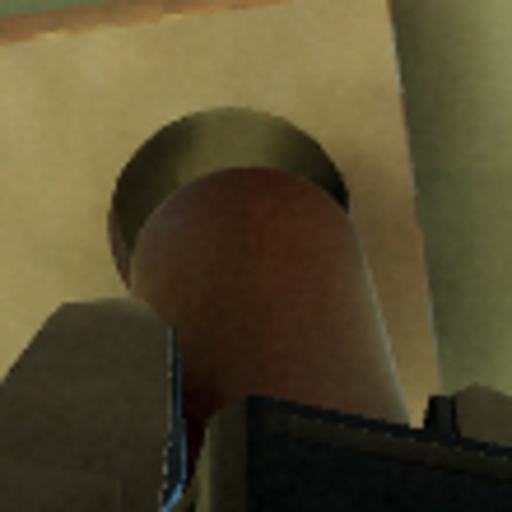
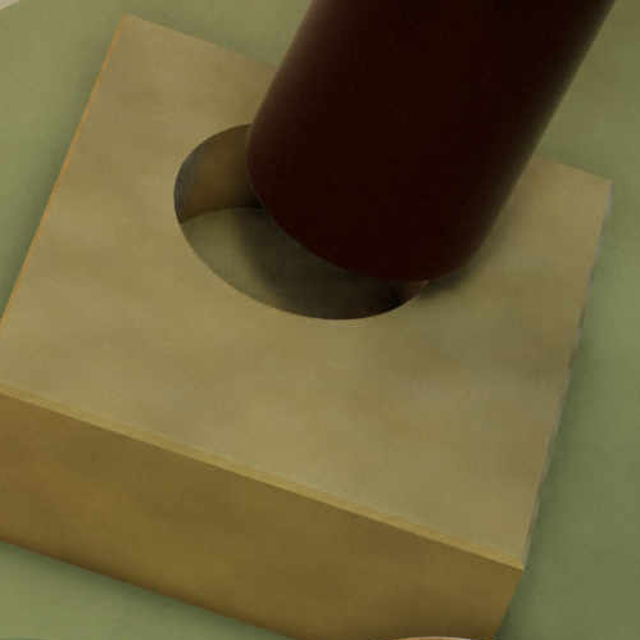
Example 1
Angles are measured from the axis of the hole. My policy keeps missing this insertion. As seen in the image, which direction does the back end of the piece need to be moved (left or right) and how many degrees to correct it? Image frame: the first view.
Left, 2.2 degrees
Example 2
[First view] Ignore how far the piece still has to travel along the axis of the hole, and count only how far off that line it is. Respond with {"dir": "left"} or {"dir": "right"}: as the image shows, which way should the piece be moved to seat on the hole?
{"dir": "left"}
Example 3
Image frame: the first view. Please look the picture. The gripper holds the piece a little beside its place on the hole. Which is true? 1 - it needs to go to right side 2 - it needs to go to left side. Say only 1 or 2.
2
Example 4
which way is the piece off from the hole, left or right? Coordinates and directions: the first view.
right
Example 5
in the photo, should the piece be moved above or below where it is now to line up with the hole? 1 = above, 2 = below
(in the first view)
1
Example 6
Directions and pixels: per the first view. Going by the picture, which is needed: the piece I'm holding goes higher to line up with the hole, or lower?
higher
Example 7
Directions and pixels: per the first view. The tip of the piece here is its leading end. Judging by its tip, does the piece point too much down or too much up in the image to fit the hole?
up
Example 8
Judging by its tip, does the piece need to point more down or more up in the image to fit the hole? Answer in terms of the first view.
down
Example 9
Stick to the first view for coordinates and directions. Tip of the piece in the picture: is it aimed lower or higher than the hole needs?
higher
